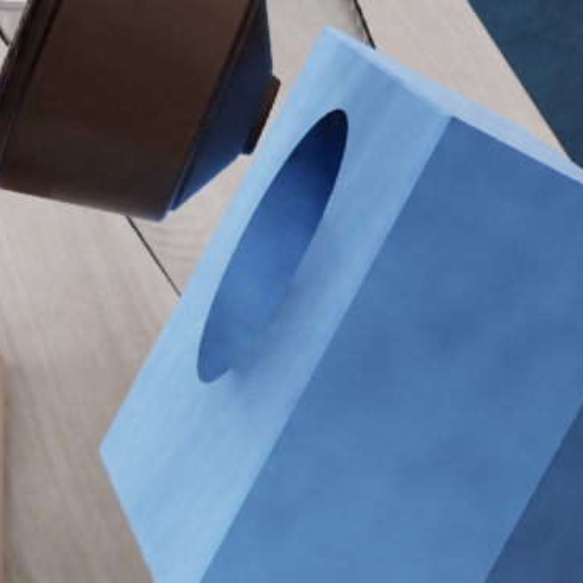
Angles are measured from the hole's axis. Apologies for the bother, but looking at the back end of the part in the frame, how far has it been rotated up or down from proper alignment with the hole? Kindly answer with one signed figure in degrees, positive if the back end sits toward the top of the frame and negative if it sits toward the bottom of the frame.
-5°
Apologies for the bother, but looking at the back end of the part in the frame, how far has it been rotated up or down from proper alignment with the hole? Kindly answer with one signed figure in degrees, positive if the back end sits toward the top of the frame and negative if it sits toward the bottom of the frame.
-5°
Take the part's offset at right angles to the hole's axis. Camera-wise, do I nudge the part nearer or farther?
farther
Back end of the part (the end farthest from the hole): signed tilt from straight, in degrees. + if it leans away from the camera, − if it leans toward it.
10°
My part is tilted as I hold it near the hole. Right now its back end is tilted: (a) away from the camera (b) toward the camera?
a
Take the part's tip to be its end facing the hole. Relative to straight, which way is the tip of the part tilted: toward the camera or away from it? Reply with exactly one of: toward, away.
toward
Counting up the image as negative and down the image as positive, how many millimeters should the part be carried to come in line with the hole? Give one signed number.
+15.7 mm
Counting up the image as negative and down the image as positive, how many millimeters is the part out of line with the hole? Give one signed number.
-15.7 mm
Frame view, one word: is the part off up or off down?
up
